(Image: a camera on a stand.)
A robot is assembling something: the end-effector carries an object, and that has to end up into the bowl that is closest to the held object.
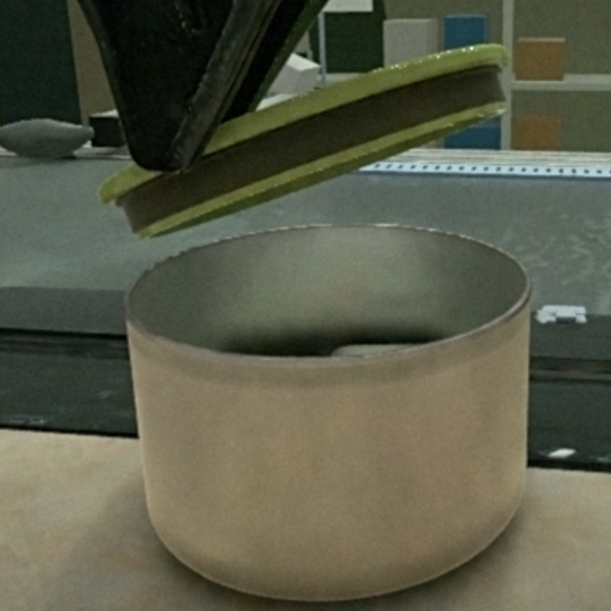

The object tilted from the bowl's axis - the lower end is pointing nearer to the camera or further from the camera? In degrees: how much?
13° nearer
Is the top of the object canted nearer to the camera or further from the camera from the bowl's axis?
further
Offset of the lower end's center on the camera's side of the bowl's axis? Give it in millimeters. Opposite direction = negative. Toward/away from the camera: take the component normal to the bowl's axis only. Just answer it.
-0.5
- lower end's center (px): x=327, y=175
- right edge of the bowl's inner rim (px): x=521, y=272
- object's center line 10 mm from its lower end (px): x=315, y=141
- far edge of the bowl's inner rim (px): x=330, y=230
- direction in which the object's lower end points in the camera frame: [0.34, 0.94, 0.07]
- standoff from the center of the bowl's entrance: 30.8 mm
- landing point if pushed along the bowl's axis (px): x=331, y=279
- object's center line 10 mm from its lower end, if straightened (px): x=326, y=139
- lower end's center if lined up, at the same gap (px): x=328, y=175
